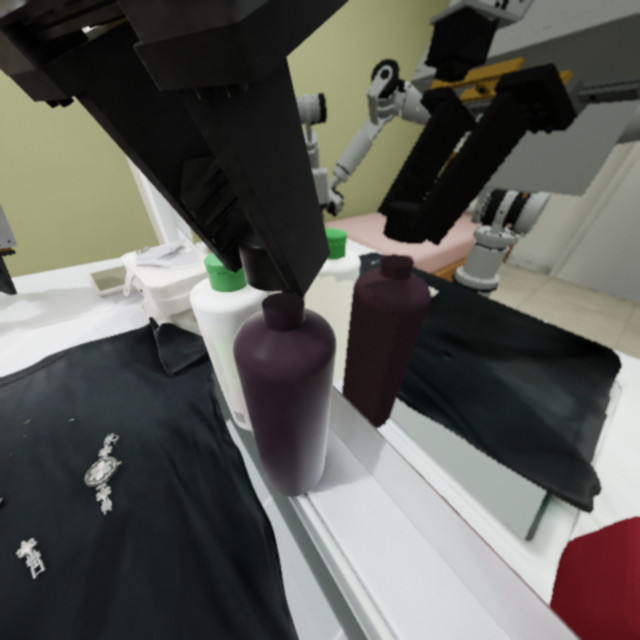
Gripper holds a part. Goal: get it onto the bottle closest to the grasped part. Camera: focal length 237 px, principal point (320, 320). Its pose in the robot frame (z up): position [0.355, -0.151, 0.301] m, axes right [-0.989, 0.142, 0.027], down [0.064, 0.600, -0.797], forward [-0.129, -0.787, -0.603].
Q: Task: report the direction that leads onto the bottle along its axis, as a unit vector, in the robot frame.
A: [0.00, 0.00, -1.00]

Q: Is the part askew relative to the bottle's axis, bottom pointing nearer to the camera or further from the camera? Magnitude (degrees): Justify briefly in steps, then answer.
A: Bottom at (277, 275)
10 mm back along its center line: (274, 258)
If it were straight, that would be at (275, 258)
The difference has a component of 0.3 px nearer to the camera
At about 0.74 px/mm, that's 0.3 / 0.74 = 0.4 mm
Its back end leans asin(0.4 / 10) = 2° that way, so its bottom points further from the camera
Answer: further, 2°

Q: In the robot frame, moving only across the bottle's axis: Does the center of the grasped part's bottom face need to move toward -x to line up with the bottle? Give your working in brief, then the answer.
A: Move to the right ≈ 2.2 mm, along [-1.00, -0.03, 0.00]
Move further from the camera ≈ 0.2 mm, along [0.03, -1.00, 0.00]
x: 2.2 × -1.0 + 0.2 × 0.03 = -2.2 mm
Answer: yes

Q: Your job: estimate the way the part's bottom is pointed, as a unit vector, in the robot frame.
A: [-0.04, -0.05, -1.00]
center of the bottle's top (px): (283, 303)
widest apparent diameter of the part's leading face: 62 px
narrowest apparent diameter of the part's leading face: 30 px
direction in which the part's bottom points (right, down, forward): [0.00, 0.77, 0.64]
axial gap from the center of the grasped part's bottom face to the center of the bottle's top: 18.9 mm
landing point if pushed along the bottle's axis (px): (279, 303)
